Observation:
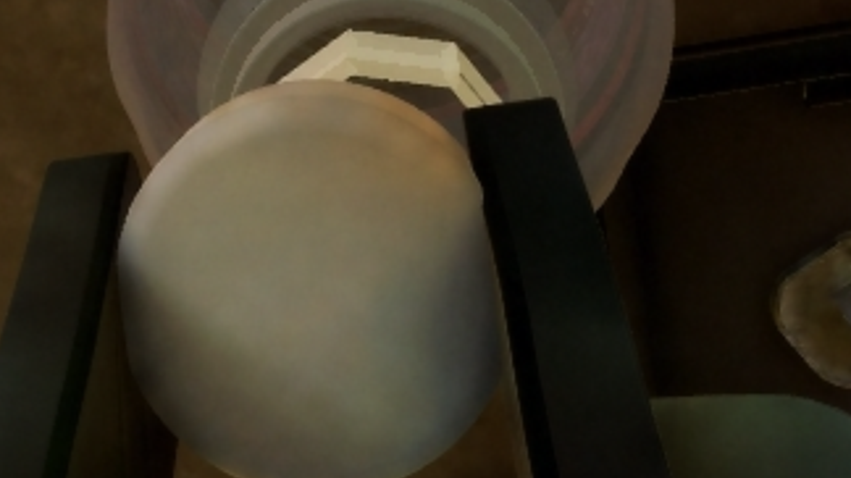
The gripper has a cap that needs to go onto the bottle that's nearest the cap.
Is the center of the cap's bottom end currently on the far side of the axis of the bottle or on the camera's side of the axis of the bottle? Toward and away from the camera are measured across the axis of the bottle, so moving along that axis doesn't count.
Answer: far side
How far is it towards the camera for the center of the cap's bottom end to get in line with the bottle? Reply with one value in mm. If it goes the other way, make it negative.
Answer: 3.0
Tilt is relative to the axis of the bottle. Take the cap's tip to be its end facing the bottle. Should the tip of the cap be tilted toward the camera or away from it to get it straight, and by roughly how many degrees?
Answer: Toward the camera, 14.7°
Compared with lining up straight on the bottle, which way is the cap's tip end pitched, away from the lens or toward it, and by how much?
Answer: Away from the lens, 14.7°
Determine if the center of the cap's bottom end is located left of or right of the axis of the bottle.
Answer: left
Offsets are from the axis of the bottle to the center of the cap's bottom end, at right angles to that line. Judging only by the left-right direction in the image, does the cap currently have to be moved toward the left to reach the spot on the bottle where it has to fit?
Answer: No
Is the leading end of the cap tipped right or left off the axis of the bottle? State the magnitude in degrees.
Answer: 1.2° right
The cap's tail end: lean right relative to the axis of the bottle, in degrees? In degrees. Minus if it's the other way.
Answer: -1.2
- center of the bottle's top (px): (385, 189)
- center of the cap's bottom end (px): (318, 263)
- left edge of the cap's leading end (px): (135, 252)
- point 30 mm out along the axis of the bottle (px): (391, 413)
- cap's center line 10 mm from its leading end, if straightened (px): (312, 334)
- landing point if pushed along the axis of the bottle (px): (321, 220)
